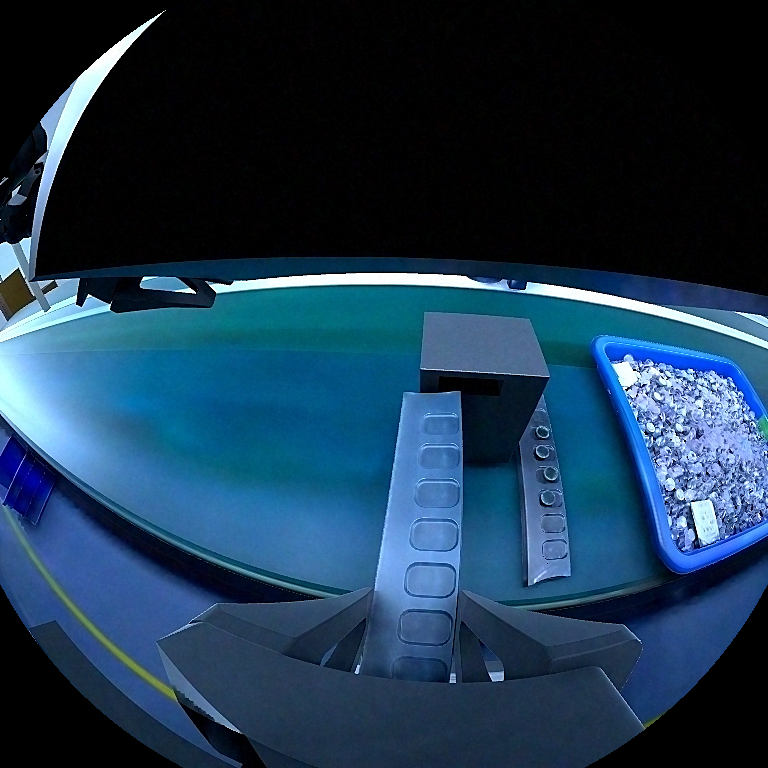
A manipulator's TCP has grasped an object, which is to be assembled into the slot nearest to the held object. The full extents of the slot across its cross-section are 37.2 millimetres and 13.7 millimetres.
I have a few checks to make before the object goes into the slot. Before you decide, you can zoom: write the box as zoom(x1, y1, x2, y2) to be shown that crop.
zoom(260, 350, 570, 660)
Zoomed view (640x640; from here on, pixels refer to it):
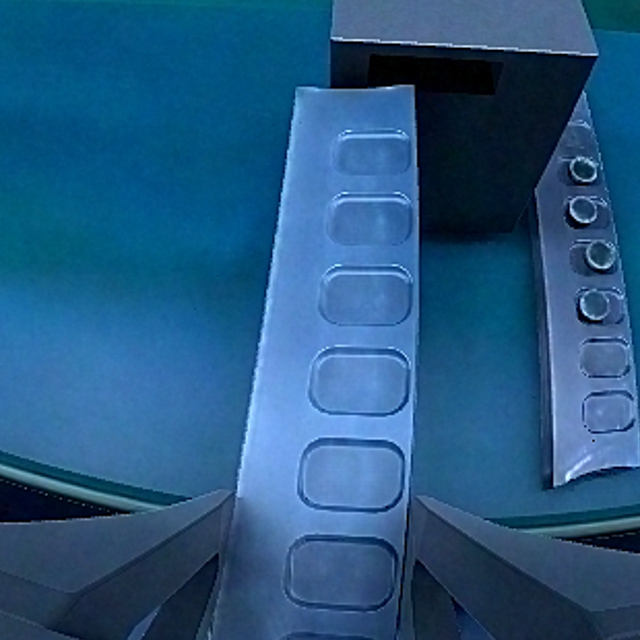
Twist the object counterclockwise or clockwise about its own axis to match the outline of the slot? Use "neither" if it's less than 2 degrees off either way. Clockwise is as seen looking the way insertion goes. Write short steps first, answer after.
Across its leading end, its midline runs from (298, 97) to (413, 95)
Matched to the slot, that would run from (298, 93) to (413, 99)
So it's rolled about 6° counterclockwise
Answer: clockwise
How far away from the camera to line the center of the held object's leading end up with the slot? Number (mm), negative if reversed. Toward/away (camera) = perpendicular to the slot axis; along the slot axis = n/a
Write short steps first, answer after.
Leading end at (356, 96), slot at (434, 75)
Gap along the axis ≈ 0.6 mm
Pushed straight in, it lands at (356, 94)
Its miss has a component of 18.3 px away from the camera
Scale that way ≈ 2.38 px/mm
Offset = 18.3 / 2.38 = 7.7 mm
Answer: -7.7
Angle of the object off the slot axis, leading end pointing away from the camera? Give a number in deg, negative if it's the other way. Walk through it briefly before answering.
If it were straight, the object would be seen about 49° from end-on
It's seen about 47° from end-on
Its rear end leans 49 - 47 = 2° toward the camera, so its leading end points away from the camera
Answer: 2
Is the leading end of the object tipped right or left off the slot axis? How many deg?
0 degrees
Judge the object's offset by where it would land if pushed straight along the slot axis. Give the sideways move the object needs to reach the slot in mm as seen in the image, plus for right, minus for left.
+22.4 mm
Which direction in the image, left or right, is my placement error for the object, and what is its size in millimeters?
Left, 22.4 mm
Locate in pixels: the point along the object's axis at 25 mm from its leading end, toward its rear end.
(352, 165)
